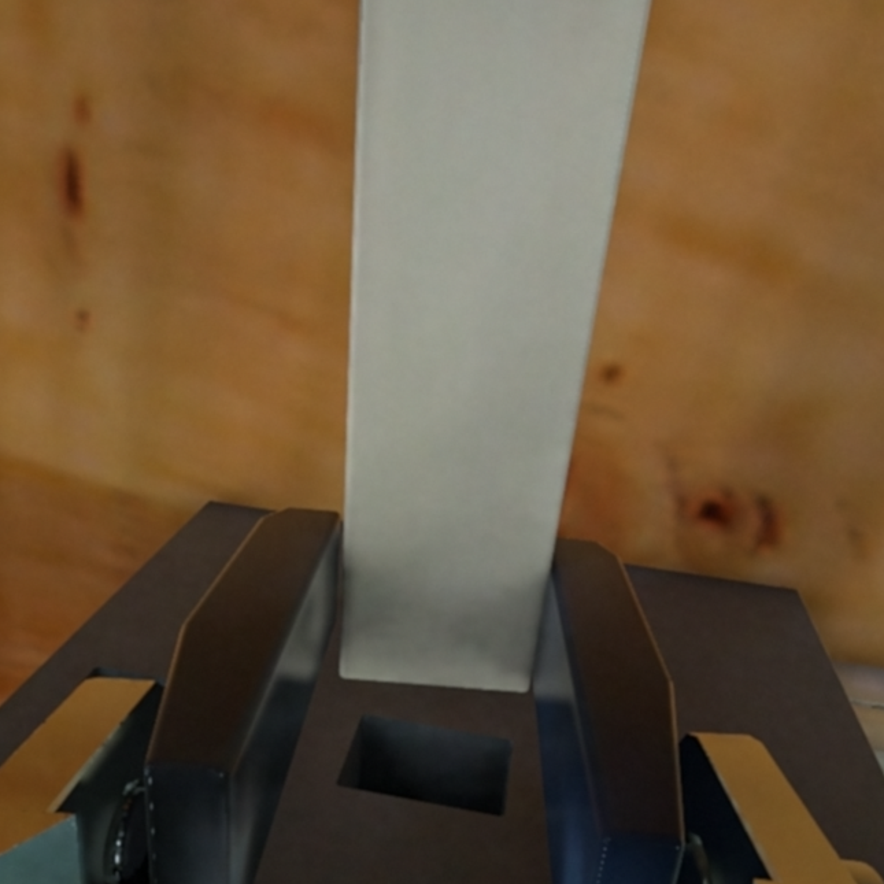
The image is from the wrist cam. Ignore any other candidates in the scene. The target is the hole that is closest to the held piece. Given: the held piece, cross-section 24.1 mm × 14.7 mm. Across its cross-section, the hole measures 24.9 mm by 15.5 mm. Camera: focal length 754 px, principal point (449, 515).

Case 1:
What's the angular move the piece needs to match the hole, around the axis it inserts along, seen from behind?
8.4 degrees clockwise

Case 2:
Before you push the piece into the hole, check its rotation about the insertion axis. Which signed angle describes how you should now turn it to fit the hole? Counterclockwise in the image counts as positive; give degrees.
-8.4°

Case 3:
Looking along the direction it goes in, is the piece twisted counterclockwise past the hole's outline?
Yes.

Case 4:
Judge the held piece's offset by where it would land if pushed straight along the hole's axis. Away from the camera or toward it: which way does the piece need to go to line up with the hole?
away
